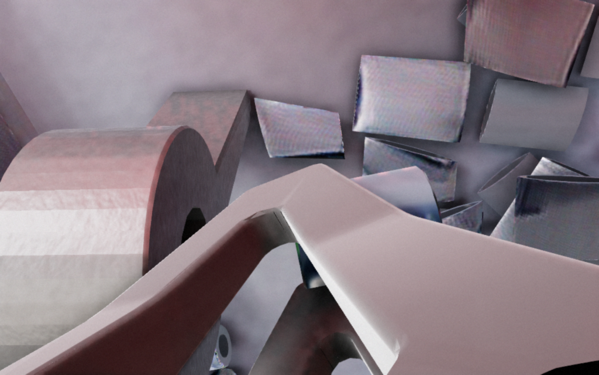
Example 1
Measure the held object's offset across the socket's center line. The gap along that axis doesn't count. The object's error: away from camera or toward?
Toward the camera.

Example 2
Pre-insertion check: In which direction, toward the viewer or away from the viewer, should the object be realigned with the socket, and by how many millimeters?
Away from the viewer, 7.7 mm

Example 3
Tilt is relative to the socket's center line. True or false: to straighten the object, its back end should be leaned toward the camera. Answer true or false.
true

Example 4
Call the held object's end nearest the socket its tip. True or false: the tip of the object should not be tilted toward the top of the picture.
False

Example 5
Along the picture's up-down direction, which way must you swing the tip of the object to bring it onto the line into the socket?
Upward

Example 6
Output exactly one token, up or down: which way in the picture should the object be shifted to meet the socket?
down

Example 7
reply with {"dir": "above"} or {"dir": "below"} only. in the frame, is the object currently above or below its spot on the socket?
{"dir": "above"}
